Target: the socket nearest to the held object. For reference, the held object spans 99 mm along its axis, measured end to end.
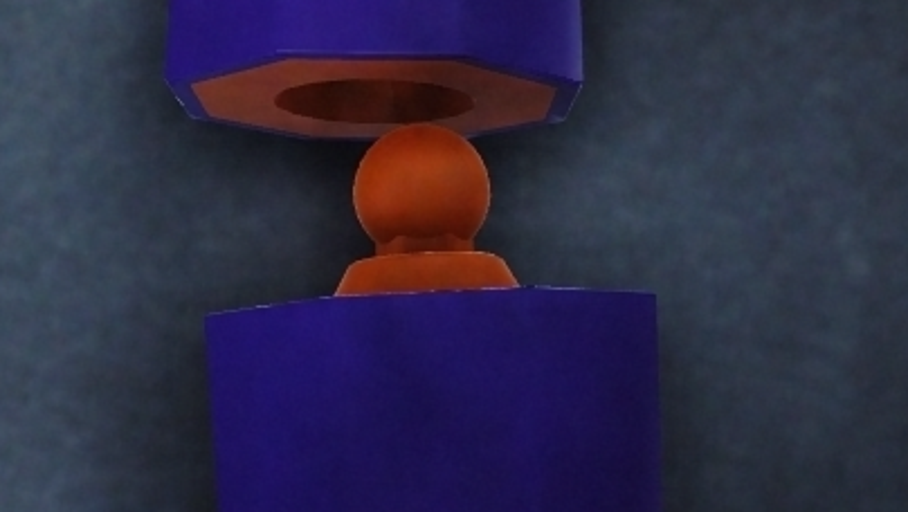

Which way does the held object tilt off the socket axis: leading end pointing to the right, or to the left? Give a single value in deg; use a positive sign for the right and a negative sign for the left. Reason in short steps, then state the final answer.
Leading end at (418, 125)
20 mm back along its center line: (431, 373)
If it were straight, that would be at (414, 373)
The difference has a component of 16.5 px to the right
At about 12.6 px/mm, that's 16.5 / 12.6 = 1.3 mm
Its rear end leans asin(1.3 / 20) = 4° that way, so its leading end points to the left
Final answer: -4

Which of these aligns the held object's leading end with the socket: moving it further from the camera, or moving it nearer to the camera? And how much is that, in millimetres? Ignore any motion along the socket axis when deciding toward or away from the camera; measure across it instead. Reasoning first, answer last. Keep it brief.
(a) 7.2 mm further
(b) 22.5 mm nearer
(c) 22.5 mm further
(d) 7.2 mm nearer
Leading end at (418, 125), socket at (374, 101)
Gap along the axis ≈ 3.4 mm
Pushed straight in, it lands at (418, 83)
Its miss has a component of 18.2 px nearer to the camera
Scale that way ≈ 2.54 px/mm
Offset = 18.2 / 2.54 = 7.2 mm
Final answer: a
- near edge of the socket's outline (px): (373, 79)
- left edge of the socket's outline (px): (276, 100)
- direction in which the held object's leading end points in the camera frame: [-0.05, -0.99, 0.10]
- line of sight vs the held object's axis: 79 degrees
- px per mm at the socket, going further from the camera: 2.4
